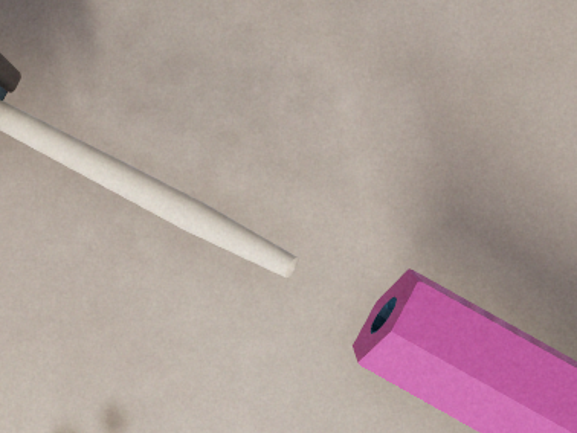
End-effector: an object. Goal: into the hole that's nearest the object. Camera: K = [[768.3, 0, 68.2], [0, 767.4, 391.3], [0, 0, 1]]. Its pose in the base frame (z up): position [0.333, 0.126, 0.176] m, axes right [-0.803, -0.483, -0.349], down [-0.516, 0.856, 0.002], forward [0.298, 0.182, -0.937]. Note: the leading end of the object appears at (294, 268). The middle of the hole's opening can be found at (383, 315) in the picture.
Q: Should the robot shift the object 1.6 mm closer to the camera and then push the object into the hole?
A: Not yet. That move goes the wrong way. Swing the object's back end 26° closer to the camera, pivoting on its leading end. Shift the object 1.6 mm farther from the camera. Then slide it straight in.
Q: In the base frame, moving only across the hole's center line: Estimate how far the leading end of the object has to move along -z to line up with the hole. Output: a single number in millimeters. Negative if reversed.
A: 1.5
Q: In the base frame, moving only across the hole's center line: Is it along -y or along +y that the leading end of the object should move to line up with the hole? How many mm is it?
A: -y, 0.5 mm
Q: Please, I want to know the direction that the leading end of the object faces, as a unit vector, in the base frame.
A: [-0.98, 0.02, 0.17]
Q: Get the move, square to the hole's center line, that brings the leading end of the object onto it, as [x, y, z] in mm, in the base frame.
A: [0.4, -0.5, -1.5]
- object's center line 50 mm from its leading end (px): (44, 137)
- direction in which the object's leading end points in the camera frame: [0.72, 0.52, -0.45]
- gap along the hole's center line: 14.5 mm
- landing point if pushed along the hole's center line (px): (384, 319)
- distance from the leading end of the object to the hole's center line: 1.7 mm
